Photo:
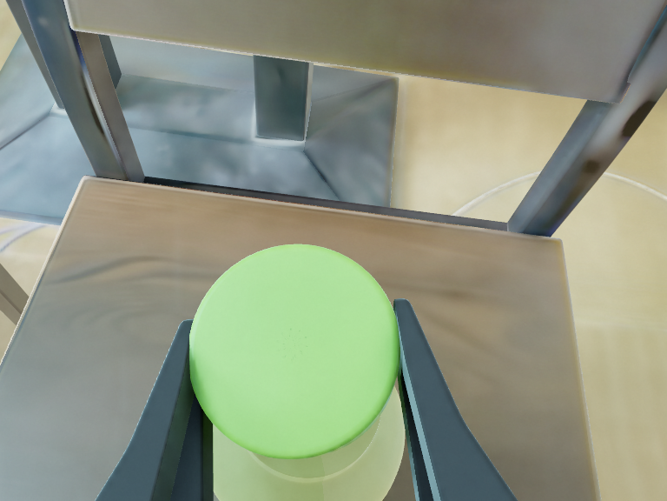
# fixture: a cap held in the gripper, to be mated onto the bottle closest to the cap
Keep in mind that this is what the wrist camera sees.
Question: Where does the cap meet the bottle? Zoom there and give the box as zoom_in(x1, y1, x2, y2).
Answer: zoom_in(140, 141, 500, 501)
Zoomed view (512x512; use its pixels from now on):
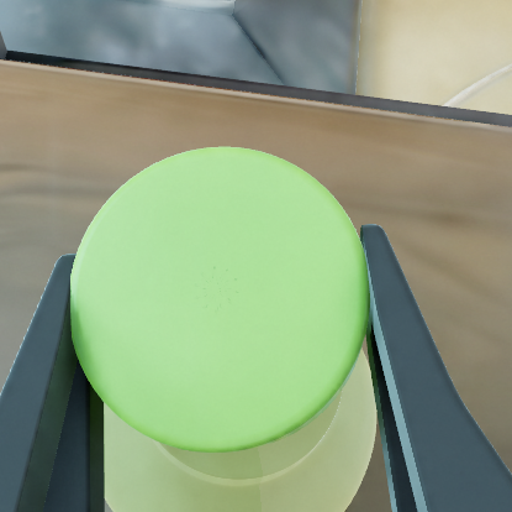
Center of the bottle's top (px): (240, 365)
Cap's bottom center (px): (233, 308)
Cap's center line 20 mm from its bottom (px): (218, 291)
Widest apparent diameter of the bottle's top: 215 px
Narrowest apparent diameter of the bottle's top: 211 px

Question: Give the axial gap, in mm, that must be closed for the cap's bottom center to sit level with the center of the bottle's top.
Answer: Can't tell exactly when looking along the axis: probably 7 to 25 mm. A look from the side would help.
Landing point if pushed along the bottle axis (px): (230, 332)
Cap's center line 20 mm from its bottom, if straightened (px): (238, 269)

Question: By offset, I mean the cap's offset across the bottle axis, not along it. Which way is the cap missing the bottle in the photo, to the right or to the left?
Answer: It's missing it to the left.

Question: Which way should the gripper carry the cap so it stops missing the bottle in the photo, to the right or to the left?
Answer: It should carry it to the right.

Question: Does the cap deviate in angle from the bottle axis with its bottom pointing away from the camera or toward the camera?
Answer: Away

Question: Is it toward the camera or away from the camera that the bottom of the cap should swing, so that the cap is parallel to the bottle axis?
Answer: Toward

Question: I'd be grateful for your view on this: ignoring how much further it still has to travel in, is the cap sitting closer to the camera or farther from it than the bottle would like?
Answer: farther

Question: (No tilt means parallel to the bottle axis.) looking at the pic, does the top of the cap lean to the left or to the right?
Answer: left

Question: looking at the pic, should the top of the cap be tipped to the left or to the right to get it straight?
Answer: right
